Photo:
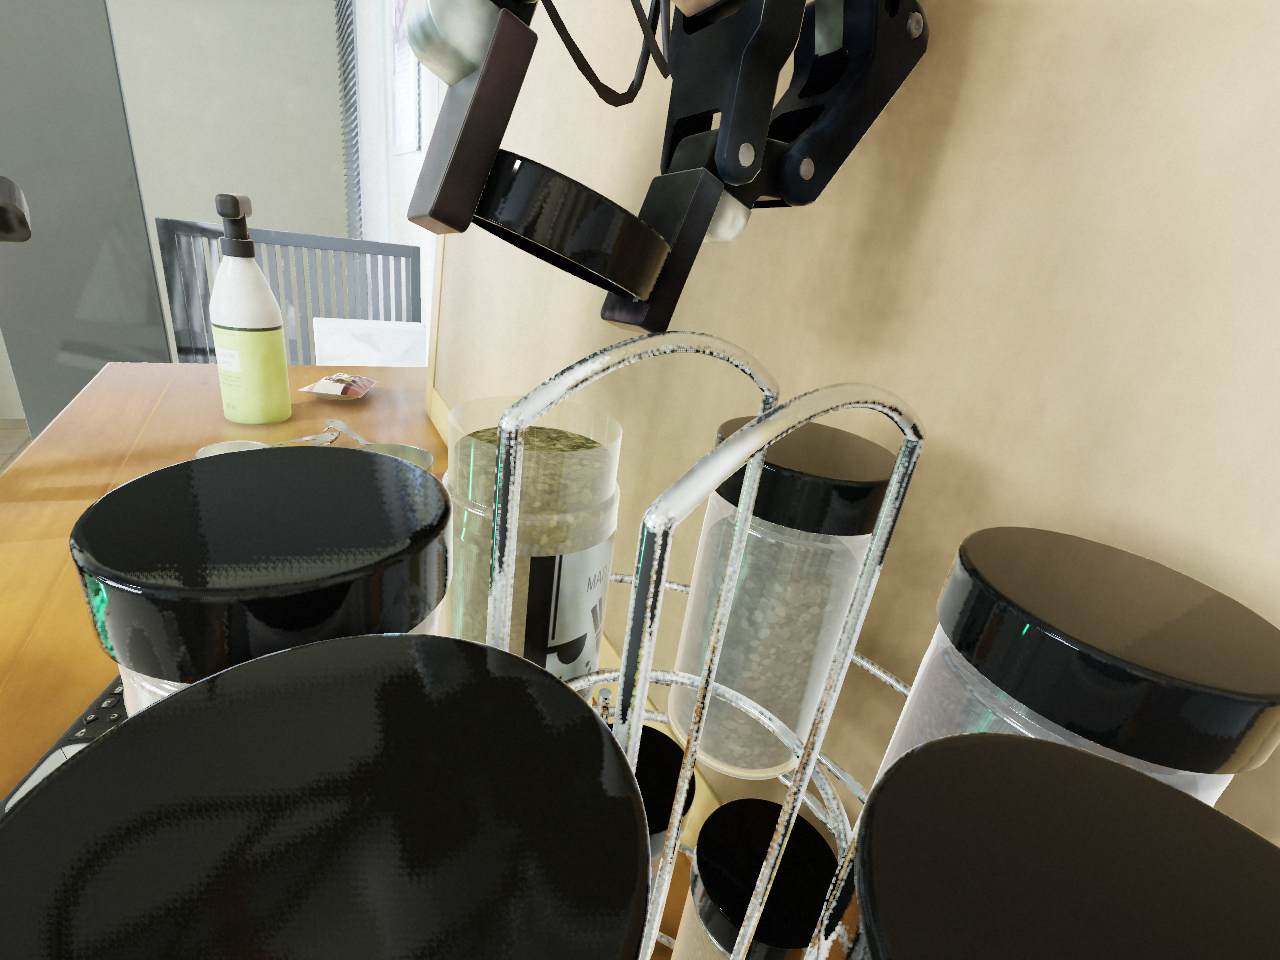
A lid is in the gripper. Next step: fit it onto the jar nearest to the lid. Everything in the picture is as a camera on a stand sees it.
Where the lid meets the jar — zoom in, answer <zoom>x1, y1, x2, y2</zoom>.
<zoom>360, 60, 870, 570</zoom>
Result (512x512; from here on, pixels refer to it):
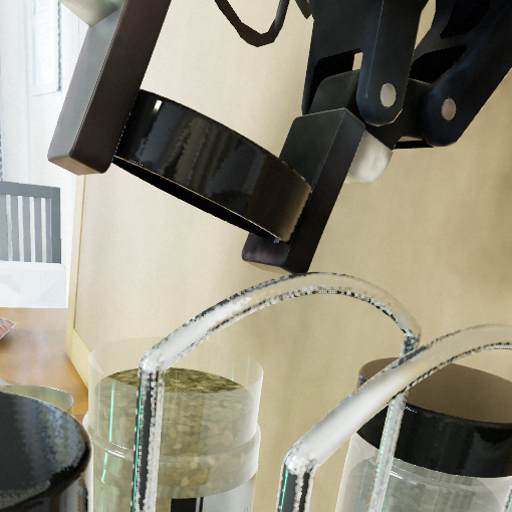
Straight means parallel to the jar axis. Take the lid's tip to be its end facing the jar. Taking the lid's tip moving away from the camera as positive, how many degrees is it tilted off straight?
-7°
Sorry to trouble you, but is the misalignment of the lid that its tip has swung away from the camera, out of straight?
No
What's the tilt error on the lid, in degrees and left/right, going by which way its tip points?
18° left
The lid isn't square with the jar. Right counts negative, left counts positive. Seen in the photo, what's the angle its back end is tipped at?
-18°
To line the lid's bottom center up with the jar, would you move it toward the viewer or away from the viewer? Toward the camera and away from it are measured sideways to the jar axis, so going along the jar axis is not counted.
Toward
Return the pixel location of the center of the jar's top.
(176, 393)
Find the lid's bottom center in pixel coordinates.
(194, 200)
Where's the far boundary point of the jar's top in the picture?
(178, 367)
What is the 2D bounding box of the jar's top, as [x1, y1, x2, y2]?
[94, 367, 253, 425]
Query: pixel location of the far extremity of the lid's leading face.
(190, 205)
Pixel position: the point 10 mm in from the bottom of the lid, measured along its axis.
(212, 155)
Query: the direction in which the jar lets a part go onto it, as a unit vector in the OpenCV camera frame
[-0.13, 0.91, 0.39]
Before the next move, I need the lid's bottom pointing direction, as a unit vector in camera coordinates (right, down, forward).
[-0.42, 0.89, 0.20]
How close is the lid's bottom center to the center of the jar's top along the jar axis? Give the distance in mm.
42.6 mm
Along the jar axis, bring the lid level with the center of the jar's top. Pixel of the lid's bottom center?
(181, 383)
